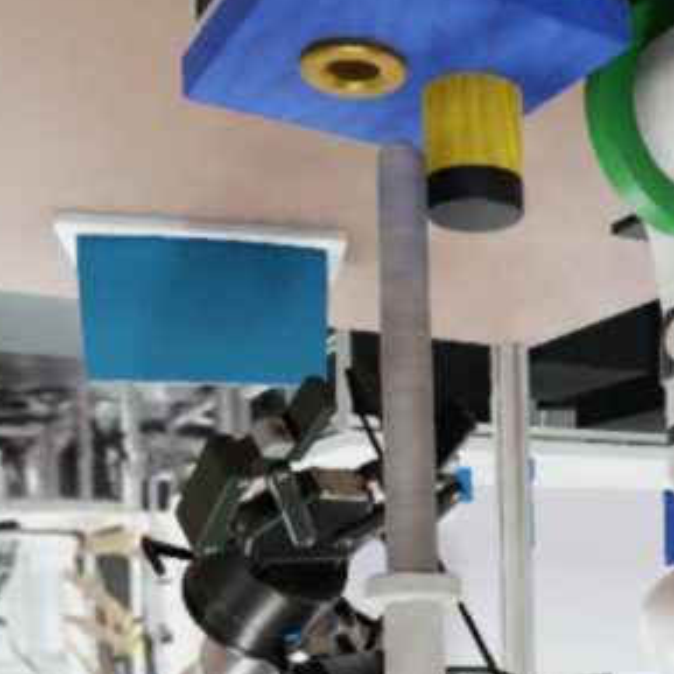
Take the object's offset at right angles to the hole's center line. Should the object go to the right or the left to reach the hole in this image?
The left
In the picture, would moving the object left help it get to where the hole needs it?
Yes
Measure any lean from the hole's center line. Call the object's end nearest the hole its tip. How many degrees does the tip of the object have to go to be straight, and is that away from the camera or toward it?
10°, toward the camera
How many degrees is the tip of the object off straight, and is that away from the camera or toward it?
10°, away from the camera
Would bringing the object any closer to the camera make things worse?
No
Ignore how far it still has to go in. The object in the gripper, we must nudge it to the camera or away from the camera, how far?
To the camera, 3.4 mm.
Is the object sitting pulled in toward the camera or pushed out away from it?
Pushed out away from the camera, 3.4 mm.
